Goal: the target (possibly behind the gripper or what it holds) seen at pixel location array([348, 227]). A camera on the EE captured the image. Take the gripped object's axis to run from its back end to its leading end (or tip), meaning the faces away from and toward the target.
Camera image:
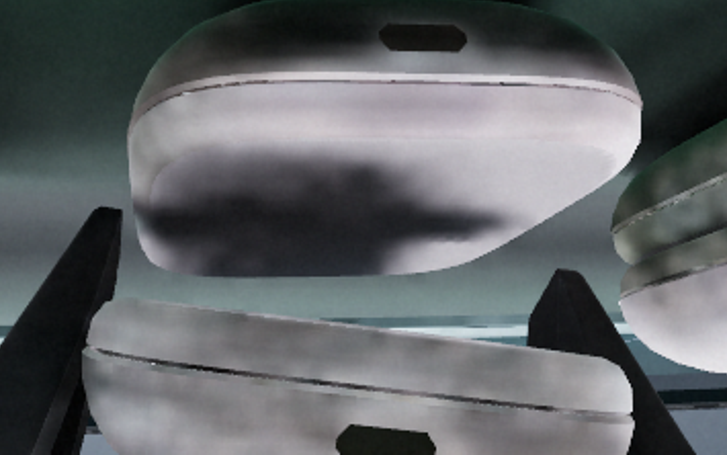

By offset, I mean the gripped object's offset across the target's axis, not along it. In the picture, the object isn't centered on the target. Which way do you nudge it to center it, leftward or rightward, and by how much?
Rightward, 2.7 mm
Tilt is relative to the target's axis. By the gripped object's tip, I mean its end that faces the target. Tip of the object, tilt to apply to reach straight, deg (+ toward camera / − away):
-6°
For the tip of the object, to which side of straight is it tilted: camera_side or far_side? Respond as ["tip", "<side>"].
["tip", "camera_side"]
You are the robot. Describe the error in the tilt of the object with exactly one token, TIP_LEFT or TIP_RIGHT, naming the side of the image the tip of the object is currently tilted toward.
TIP_RIGHT
